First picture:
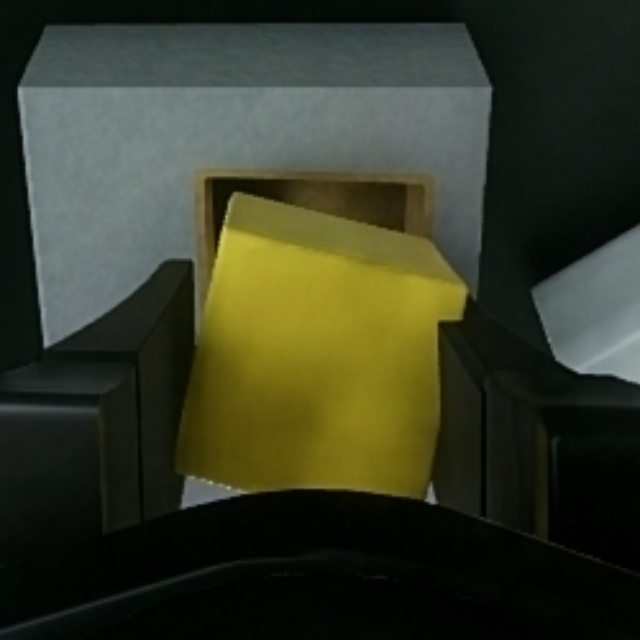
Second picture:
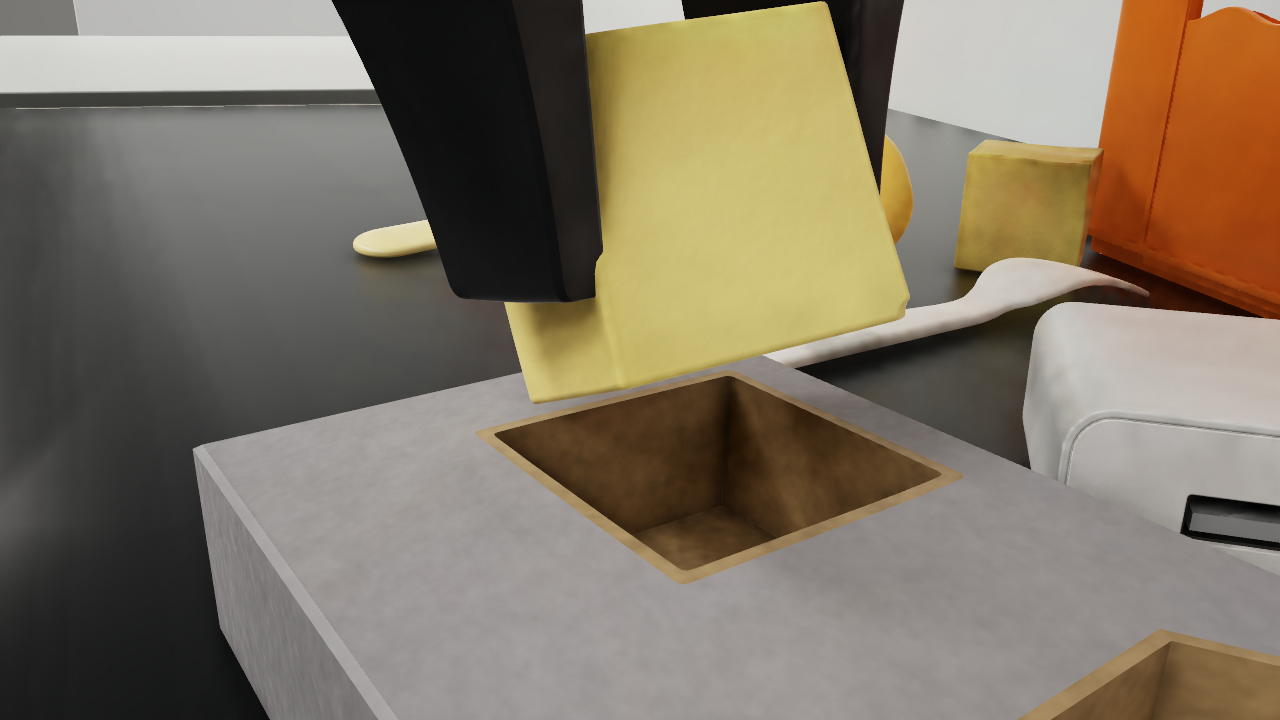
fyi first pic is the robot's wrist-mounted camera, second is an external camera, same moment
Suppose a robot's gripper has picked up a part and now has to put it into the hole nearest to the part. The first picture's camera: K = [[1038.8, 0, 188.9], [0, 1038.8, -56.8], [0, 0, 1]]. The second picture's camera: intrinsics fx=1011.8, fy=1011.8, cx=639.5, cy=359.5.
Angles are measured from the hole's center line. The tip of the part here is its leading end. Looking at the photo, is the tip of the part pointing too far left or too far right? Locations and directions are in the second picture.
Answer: It's pointing too far right.
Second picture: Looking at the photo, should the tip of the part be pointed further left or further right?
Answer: It should be pointed further left.
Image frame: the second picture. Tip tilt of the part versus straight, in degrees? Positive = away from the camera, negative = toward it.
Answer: -19°
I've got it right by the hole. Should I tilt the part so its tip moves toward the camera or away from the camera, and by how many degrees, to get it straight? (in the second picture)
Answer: Tip away from the camera, 19°
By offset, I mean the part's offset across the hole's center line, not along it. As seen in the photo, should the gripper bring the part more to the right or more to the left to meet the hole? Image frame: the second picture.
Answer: It should bring it more to the right.
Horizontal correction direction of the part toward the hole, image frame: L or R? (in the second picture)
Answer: R
